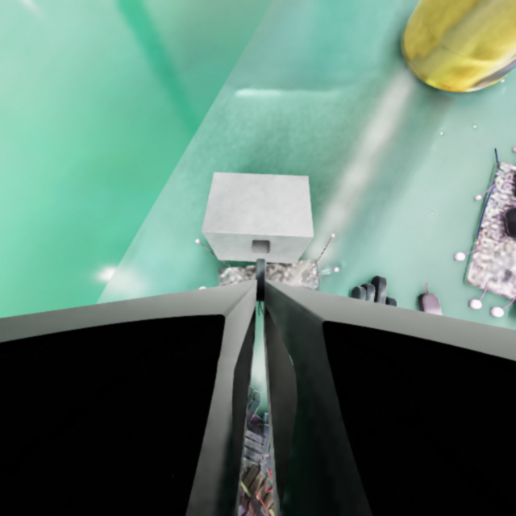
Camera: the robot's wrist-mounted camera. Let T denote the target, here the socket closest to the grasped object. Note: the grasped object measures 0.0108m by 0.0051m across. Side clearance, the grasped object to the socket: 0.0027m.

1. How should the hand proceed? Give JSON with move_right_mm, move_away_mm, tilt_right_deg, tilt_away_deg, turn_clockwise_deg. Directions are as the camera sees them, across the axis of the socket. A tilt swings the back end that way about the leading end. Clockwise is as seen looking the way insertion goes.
{"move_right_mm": -0.5, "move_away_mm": 1.9, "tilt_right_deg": -1, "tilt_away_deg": -17, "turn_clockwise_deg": 0}
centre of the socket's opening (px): x=260, y=247
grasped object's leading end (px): x=261, y=258
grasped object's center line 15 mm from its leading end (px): x=260, y=287
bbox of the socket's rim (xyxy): [251, 239, 271, 253]
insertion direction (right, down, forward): [0.05, -0.92, 0.39]
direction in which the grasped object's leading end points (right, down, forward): [0.03, -0.99, 0.10]

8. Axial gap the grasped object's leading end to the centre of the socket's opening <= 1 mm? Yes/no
no
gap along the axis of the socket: 7 mm
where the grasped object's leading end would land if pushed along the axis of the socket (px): x=261, y=245
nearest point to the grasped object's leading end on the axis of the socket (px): x=260, y=259
